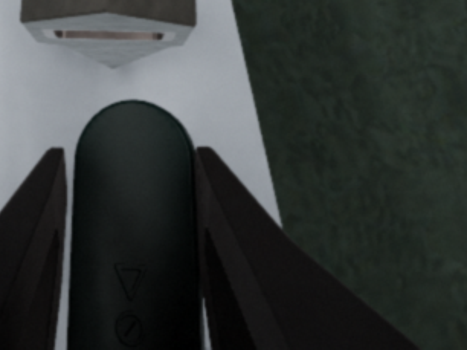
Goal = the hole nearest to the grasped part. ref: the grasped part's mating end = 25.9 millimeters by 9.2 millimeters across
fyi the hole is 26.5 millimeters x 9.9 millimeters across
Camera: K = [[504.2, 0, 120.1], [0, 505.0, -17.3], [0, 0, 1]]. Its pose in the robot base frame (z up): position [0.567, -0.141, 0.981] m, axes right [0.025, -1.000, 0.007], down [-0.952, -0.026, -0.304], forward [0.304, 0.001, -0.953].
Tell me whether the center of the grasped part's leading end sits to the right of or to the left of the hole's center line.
Right
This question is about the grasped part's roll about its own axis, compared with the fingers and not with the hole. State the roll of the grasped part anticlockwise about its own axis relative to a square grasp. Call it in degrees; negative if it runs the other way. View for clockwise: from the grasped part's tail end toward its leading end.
15
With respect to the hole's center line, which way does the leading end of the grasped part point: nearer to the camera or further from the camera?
Further
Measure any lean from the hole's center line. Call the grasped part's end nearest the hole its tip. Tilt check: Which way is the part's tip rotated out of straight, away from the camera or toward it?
The tip is rotated 2° away from the camera.
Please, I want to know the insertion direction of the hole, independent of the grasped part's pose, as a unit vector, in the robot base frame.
[1.00, 0.00, 0.00]
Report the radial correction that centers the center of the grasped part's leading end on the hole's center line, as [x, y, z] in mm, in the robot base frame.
[0.0, 6.6, -5.4]
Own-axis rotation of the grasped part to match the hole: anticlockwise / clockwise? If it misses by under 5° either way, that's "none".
Clockwise
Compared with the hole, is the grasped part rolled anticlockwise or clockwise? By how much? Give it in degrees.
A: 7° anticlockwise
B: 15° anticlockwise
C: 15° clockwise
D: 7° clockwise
B
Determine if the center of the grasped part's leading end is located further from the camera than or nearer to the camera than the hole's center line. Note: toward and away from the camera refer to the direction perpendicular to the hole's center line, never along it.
Nearer
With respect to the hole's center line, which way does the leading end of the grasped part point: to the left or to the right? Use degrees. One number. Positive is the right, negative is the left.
-1
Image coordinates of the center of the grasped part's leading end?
x=135, y=101
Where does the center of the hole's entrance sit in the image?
x=109, y=35
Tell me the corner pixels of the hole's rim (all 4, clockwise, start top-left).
x=52, y=29, x=164, y=32, x=161, y=40, x=57, y=38
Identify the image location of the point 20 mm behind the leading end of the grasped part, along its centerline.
x=135, y=197
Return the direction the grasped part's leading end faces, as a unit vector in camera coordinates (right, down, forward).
[0.01, -0.94, 0.33]
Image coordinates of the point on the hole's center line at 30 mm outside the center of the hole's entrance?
x=104, y=165
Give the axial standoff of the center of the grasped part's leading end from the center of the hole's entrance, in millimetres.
16.1
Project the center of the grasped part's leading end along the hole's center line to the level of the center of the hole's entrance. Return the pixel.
x=136, y=31
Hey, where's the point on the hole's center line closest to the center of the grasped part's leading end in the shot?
x=106, y=102
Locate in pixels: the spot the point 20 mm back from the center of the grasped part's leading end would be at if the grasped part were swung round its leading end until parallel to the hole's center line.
x=134, y=197
